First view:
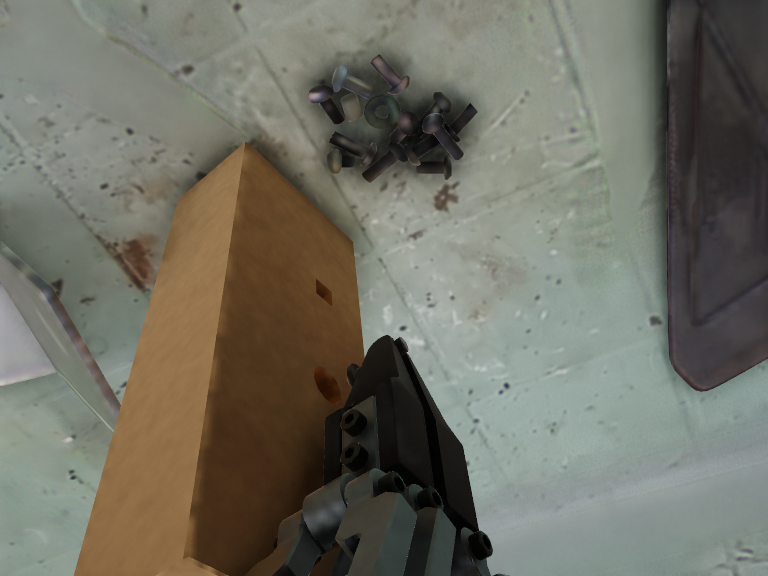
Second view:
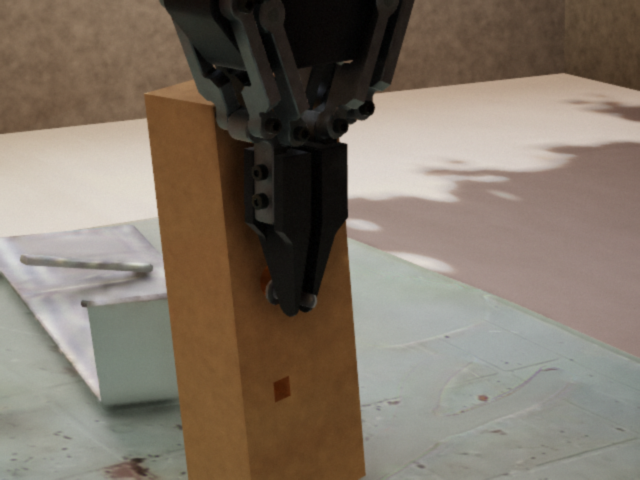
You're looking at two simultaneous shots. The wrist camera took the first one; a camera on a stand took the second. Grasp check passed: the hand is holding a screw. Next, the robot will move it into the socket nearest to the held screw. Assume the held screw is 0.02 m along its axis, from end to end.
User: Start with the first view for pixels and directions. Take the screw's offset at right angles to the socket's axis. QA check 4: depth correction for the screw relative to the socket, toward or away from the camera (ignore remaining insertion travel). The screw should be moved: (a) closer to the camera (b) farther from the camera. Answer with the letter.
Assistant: a
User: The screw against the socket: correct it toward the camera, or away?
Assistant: toward the camera
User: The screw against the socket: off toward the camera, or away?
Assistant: away
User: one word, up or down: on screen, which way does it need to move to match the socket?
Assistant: up
